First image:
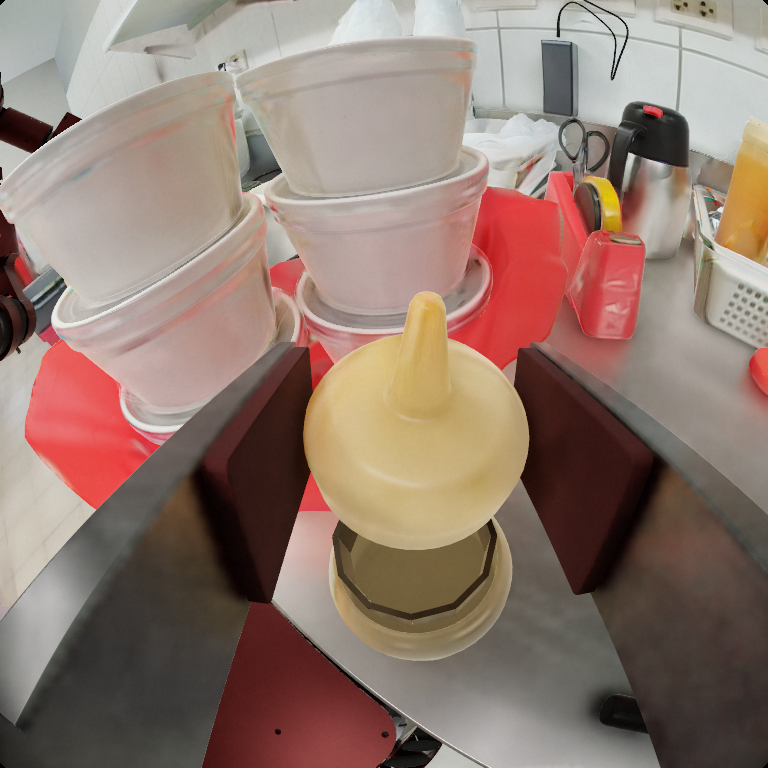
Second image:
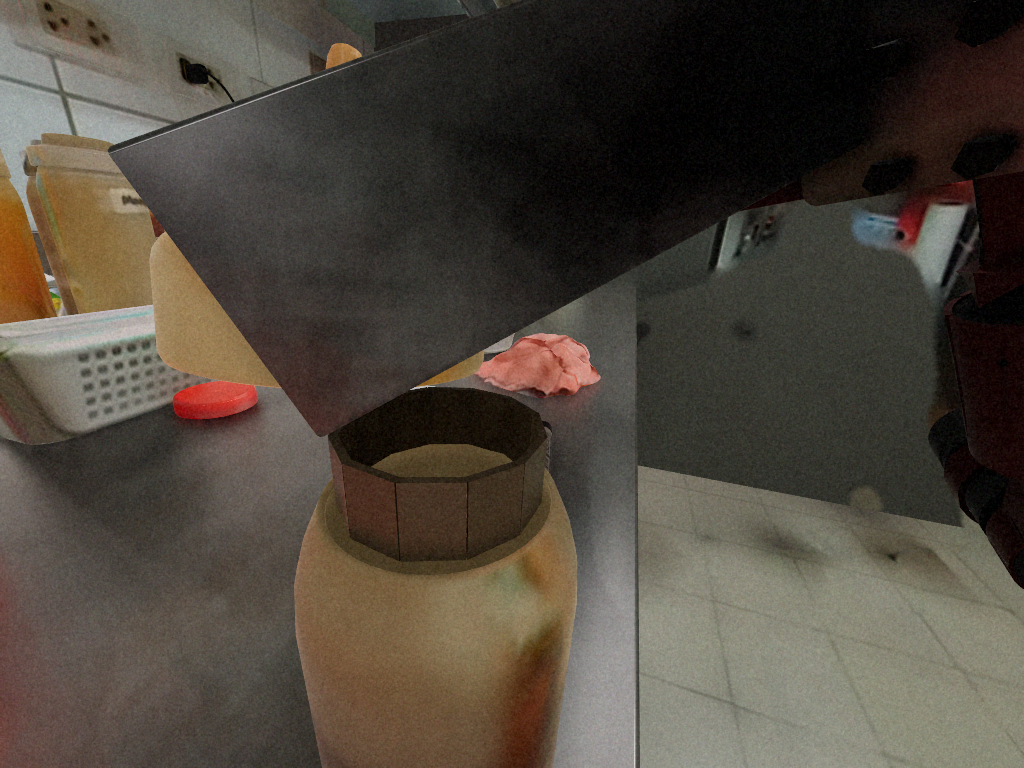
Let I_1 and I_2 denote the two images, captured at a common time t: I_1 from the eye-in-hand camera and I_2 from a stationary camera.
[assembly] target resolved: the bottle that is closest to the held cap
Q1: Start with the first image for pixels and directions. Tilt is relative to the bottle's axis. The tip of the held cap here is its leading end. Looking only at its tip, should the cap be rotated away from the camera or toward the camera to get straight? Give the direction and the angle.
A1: Toward the camera, 6°
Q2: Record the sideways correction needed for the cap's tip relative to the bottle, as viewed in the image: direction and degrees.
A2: Right, 6°
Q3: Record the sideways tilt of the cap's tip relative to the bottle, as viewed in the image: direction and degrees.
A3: Left, 6°
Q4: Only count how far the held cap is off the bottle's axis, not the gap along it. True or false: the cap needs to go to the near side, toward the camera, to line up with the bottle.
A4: True
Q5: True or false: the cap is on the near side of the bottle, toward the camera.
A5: False
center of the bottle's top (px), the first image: (413, 538)
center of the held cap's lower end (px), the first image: (414, 452)
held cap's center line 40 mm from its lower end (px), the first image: (427, 304)
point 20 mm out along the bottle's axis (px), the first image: (404, 501)
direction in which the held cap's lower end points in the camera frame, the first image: [0.02, 0.60, 0.80]
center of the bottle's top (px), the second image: (442, 423)
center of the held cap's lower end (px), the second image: (344, 358)
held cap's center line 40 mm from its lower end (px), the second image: (346, 58)
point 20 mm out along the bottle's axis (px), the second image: (441, 308)
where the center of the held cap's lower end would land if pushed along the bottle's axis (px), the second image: (351, 430)
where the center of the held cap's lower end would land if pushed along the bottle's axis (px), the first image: (418, 479)
